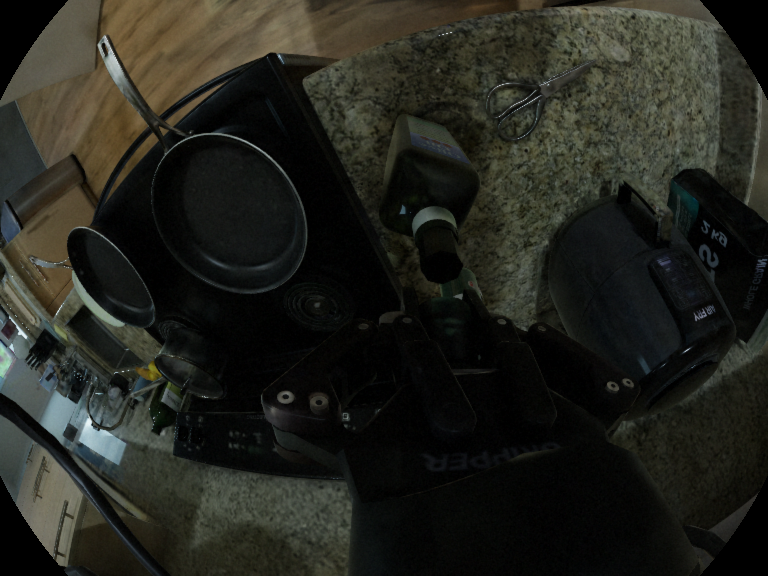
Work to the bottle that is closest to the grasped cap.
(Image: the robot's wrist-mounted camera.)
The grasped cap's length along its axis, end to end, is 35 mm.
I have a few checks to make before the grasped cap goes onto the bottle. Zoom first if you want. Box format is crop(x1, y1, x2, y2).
crop(320, 240, 490, 410)
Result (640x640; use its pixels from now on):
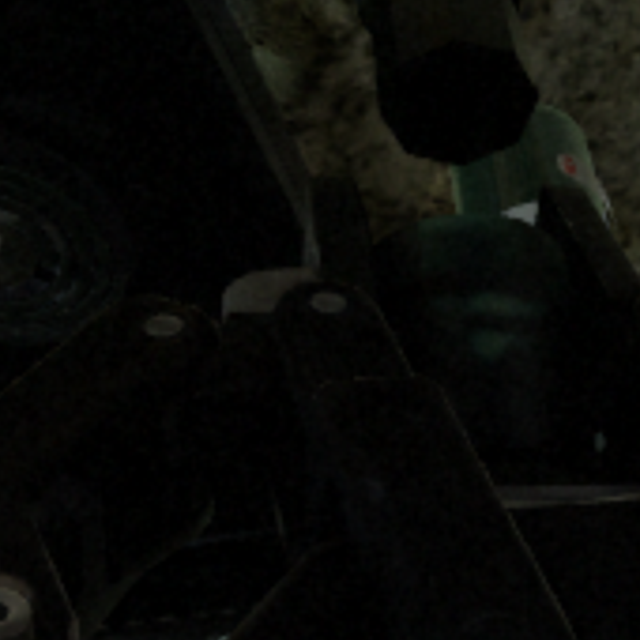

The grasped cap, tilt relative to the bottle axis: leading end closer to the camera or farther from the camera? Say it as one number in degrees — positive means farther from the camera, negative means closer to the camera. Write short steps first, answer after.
If it were straight, the grasped cap would be seen about 48° from end-on
It's seen about 55° from end-on
Its back end leans 55 - 48 = 7° farther from the camera, so its leading end points closer to the camera
Final answer: -7

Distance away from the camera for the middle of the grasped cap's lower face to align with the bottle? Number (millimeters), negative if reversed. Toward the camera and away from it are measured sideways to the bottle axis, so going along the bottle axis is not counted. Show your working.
Leading end at [459, 280], bottle at [459, 105]
Gap along the axis ≈ 30.2 mm
Pushed straight on, it lands at [441, 142]
Its miss has a component of 33.6 px farther from the camera
Scale that way ≈ 4.84 px/mm
Offset = 33.6 / 4.84 = 6.9 mm
Final answer: -6.9
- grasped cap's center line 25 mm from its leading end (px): [476, 438]
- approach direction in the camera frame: [0.04, -0.67, 0.74]
